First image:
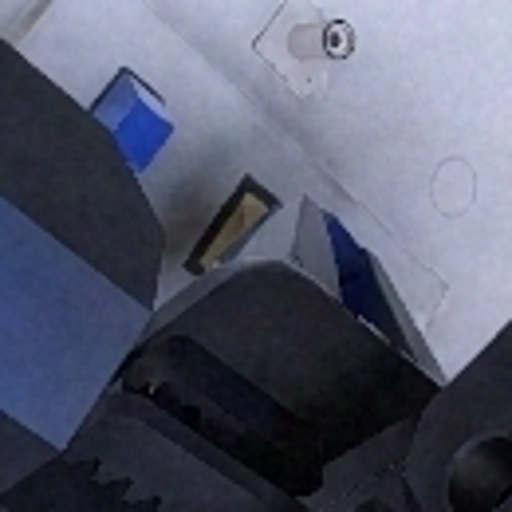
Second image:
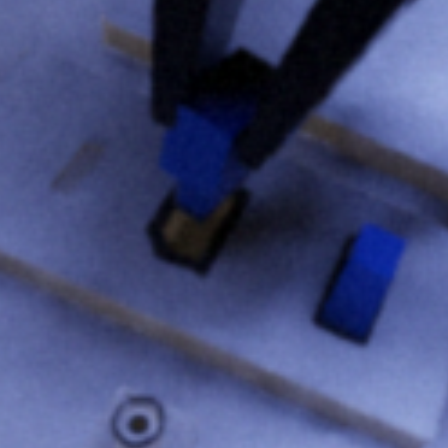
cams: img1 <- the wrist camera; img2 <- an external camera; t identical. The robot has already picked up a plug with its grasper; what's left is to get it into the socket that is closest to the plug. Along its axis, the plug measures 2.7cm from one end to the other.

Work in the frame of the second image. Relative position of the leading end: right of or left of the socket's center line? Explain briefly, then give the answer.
Leading end at (209, 190), socket at (198, 218)
Gap along the axis ≈ 10.5 mm
Pushed straight in, it lands at (205, 218)
Its miss has a component of 7.7 px right
Scale that way ≈ 4.83 px/mm
Offset = 7.7 / 4.83 = 1.6 mm
=> right
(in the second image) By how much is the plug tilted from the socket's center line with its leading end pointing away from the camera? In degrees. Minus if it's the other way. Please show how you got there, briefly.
If it were straight, the plug would be seen about 35° from end-on
It's seen about 43° from end-on
Its rear end leans 43 - 35 = 8° away from the camera, so its leading end points towards the camera
=> -8
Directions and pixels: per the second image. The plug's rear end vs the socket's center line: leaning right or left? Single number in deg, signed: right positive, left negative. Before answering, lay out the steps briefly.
Leading end at (209, 190)
20 mm back along its center line: (229, 117)
If it were straight, that would be at (216, 125)
The difference has a component of 12.5 px right
At about 5.77 px/mm, that's 12.5 / 5.77 = 2.2 mm
Its rear end leans asin(2.2 / 20) = 6° that way, so its leading end points left
=> 6
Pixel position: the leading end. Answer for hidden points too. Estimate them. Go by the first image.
(257, 245)
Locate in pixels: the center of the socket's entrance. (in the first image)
(239, 240)
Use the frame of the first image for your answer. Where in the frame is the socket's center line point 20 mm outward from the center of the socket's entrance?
(288, 253)
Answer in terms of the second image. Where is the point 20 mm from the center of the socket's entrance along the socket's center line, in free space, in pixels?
(203, 160)
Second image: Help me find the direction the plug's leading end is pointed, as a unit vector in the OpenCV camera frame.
[-0.33, 0.60, 0.73]
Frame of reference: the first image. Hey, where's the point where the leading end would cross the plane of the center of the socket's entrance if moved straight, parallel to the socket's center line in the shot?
(232, 238)
